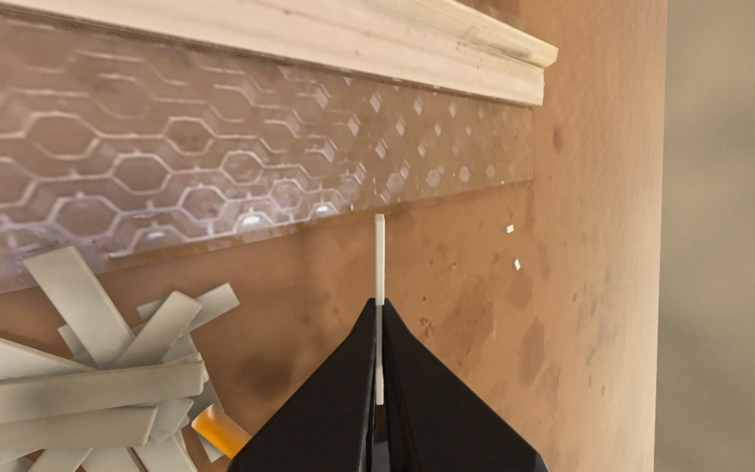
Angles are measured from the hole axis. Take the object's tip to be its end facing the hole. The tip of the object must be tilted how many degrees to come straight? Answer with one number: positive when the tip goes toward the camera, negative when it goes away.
+9°

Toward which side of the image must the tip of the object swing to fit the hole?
Right

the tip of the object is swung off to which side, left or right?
left

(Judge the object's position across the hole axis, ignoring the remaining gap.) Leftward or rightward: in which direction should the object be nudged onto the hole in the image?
Leftward

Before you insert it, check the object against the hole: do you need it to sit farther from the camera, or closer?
Closer

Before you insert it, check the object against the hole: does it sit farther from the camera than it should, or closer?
Farther
